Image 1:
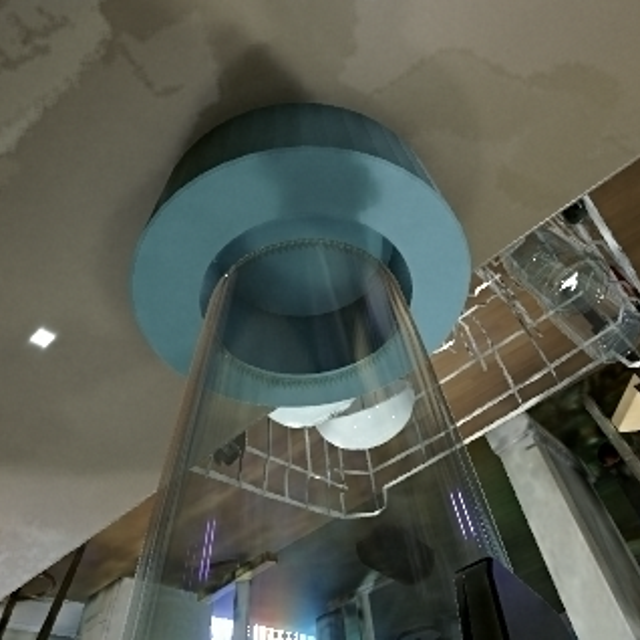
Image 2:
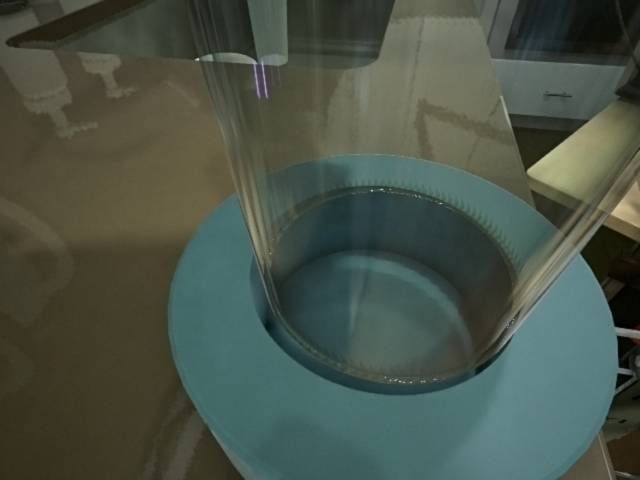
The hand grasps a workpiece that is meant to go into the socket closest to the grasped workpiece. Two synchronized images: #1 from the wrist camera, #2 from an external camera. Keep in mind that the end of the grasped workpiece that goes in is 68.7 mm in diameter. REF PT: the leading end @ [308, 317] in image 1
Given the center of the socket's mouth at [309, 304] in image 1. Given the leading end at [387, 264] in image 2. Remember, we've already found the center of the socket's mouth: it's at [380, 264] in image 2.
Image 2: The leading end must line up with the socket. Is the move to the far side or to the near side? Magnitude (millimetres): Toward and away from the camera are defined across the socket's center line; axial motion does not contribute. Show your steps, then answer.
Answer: Image 2: leading end at [387, 264], socket at [380, 264]
Image 1: leading end at [308, 317], socket at [309, 304]
Let g be the gap along the axis, d the offset away from image 2's camera, and s the offset to the right in image 2
s ≈ 1.8 mm
In image 2 it looks 0.1 mm out along the axis: 0.67 g + 0.75 d - 0.01 s = 0.1
In image 1 it looks 4.1 mm out along the axis: 0.68 g - 0.46 d + 0.57 s = 4.1
Solving: g = 2.9 mm, d = -2.4 mm
Answer: Far side, 2.4 mm
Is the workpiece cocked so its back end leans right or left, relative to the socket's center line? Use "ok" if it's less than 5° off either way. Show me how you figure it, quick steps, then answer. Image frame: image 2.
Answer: Leading end at [387, 264]
50 mm back along its center line: [419, 71]
If it were straight, that would be at [421, 71]
The difference has a component of 1.6 px left
At about 6.01 px/mm, that's 1.6 / 6.01 = 0.3 mm
Its back end leans asin(0.3 / 50) = 0° that way
Answer: ok
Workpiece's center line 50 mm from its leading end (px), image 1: [317, 459]
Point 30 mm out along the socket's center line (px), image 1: [314, 376]
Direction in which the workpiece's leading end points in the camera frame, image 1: [-0.13, -0.55, 0.83]
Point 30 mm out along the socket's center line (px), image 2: [394, 174]
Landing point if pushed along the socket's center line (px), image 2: [386, 272]
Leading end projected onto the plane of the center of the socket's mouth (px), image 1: [307, 311]
